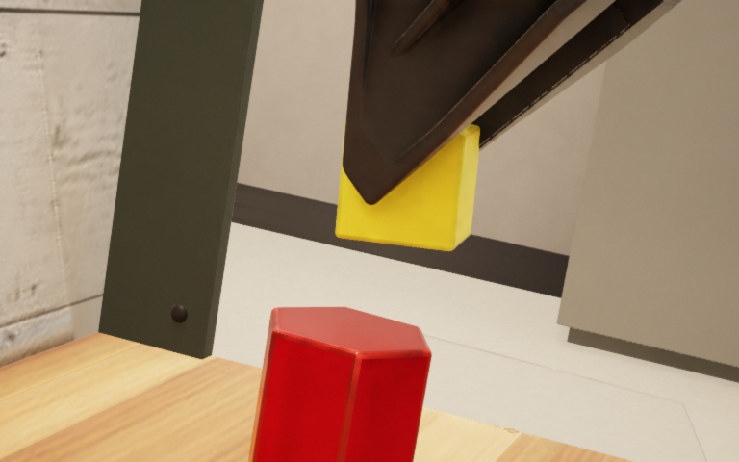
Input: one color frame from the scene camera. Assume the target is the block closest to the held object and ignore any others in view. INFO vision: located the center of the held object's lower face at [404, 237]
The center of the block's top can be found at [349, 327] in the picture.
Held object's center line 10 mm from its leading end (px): [408, 198]
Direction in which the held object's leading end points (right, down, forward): [-0.09, 0.98, 0.15]
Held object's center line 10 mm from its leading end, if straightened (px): [411, 198]
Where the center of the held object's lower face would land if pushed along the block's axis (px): [392, 310]
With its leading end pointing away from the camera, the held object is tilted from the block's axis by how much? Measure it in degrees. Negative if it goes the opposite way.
-2
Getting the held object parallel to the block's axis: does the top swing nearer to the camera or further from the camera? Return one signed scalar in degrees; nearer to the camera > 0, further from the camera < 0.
2
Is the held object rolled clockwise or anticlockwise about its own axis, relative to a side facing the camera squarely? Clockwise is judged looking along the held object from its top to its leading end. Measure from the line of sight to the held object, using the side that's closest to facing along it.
Clockwise
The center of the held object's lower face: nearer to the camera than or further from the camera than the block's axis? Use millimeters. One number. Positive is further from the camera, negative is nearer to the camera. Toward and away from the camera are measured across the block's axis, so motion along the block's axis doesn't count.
24.5
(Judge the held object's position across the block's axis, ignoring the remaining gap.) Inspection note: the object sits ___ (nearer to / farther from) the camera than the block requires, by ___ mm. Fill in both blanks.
Farther from, 24.5 mm
